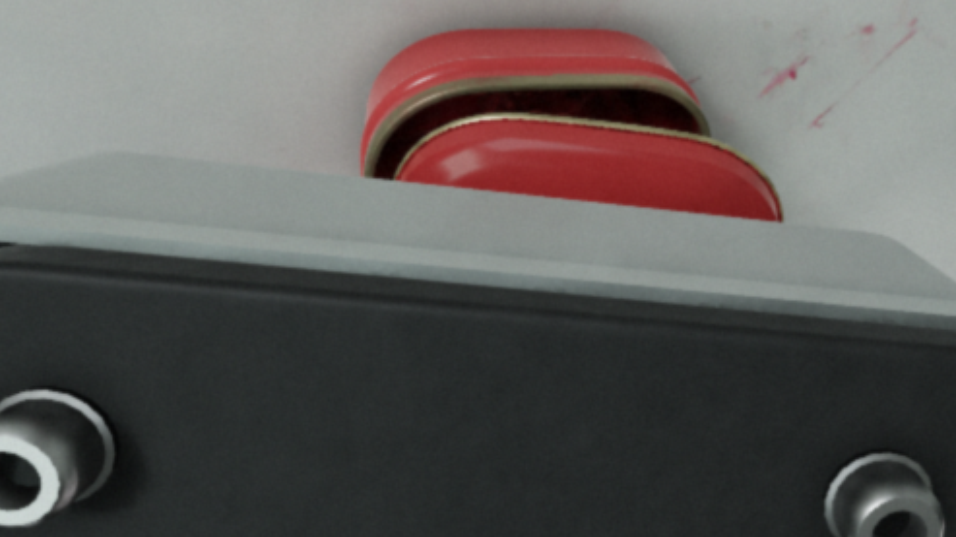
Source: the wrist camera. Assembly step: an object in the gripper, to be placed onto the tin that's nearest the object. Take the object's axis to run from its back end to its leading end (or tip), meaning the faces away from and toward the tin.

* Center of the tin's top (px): (537, 290)
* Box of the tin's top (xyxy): [364, 81, 712, 437]
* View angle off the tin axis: 50°
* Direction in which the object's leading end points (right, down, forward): [-0.03, -0.63, 0.78]
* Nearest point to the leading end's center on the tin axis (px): (551, 347)
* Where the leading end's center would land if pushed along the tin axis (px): (559, 288)

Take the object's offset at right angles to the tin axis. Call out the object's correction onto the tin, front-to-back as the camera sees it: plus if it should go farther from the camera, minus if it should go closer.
-1 mm

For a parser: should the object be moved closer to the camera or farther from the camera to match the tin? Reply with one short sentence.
It should be moved closer to the camera.

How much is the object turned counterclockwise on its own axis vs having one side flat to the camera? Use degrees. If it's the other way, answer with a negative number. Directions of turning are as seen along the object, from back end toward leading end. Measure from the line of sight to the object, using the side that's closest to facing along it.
-2

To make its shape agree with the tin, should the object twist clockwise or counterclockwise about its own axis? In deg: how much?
0°

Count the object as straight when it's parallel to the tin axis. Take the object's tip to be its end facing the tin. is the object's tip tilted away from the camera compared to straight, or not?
yes
